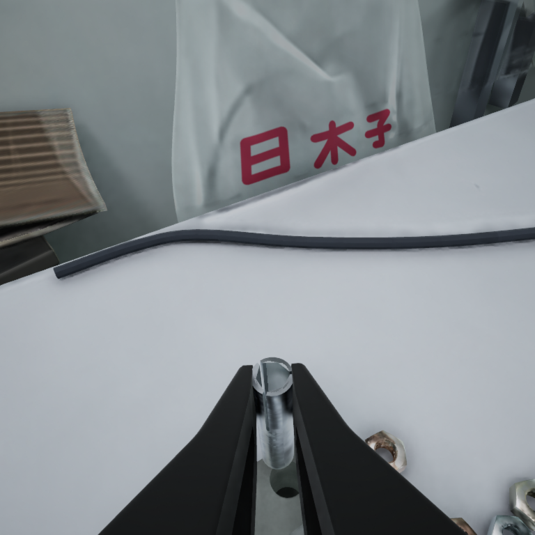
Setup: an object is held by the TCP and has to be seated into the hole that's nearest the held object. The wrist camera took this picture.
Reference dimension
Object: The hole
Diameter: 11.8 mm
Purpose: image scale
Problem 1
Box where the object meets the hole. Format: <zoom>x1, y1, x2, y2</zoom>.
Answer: <zoom>210, 380, 340, 510</zoom>
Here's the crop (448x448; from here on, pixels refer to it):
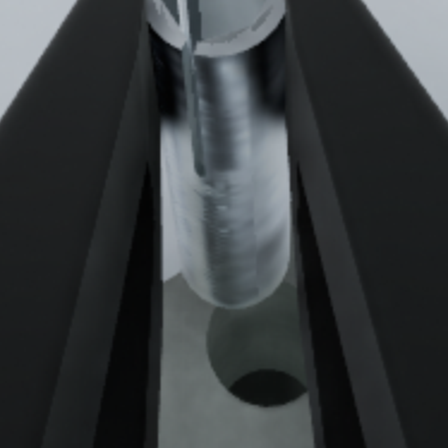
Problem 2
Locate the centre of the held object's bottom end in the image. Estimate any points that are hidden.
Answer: [233, 249]
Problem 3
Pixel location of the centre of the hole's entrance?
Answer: [266, 340]
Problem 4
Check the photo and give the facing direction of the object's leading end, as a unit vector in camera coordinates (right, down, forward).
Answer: [0.05, 0.71, 0.71]
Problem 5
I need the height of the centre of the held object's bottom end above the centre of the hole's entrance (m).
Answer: 0.0143 m
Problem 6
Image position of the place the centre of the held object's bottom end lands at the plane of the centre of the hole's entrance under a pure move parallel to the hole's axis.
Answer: [237, 305]
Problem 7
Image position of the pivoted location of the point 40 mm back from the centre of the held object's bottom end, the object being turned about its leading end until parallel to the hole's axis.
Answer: [220, 36]
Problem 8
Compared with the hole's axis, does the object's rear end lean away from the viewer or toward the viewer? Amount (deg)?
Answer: 0.0 deg
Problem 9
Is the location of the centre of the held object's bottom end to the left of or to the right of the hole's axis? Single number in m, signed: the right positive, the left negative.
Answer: -0.0028
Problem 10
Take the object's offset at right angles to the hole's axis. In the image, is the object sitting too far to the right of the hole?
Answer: No
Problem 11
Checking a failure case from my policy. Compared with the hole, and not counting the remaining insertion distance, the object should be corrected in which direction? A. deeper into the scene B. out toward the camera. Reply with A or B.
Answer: B
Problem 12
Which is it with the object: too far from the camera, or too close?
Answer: Too far from the camera, 3.4 mm.
